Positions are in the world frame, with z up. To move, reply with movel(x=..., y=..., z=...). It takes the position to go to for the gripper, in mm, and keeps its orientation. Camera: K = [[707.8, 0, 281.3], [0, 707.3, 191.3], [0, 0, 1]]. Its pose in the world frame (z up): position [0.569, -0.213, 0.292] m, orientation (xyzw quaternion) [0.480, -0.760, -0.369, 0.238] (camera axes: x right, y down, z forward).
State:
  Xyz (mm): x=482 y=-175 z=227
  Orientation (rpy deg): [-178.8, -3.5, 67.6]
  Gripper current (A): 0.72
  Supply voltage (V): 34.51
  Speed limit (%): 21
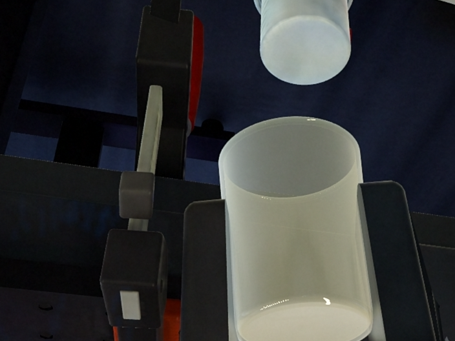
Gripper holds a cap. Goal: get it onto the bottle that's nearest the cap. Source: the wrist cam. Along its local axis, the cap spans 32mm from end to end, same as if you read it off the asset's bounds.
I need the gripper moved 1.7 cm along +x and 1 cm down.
movel(x=499, y=-175, z=217)
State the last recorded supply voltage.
34.51 V
